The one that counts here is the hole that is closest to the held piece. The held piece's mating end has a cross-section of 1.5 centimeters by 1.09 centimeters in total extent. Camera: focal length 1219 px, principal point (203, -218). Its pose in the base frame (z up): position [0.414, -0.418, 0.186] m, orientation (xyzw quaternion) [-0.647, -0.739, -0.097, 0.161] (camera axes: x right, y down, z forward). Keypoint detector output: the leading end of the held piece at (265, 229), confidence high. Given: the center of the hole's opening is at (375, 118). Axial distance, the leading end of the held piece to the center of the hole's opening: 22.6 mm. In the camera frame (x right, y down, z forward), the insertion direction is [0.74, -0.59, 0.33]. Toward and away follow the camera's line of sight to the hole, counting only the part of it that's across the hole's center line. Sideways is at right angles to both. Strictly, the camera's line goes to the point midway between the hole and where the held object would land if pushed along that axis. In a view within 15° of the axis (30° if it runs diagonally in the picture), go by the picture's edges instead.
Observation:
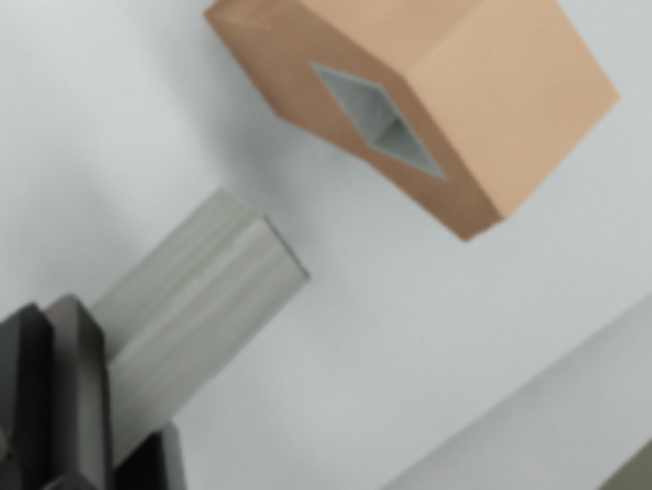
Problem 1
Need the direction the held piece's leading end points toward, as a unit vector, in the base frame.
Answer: [-0.69, 0.72, 0.01]
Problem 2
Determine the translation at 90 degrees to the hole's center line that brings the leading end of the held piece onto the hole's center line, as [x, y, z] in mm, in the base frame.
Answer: [1.3, 1.3, -4.3]
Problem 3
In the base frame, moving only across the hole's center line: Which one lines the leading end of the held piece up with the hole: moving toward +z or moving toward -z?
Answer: -z
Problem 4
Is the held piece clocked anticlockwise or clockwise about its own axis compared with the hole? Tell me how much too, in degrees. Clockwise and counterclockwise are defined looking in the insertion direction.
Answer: 0°
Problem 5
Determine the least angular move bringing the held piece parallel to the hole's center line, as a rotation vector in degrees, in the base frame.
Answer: [0, 0, 0]
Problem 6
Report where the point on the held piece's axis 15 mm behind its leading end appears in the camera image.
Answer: (179, 311)
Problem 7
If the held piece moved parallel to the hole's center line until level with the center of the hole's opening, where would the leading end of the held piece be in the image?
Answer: (383, 114)
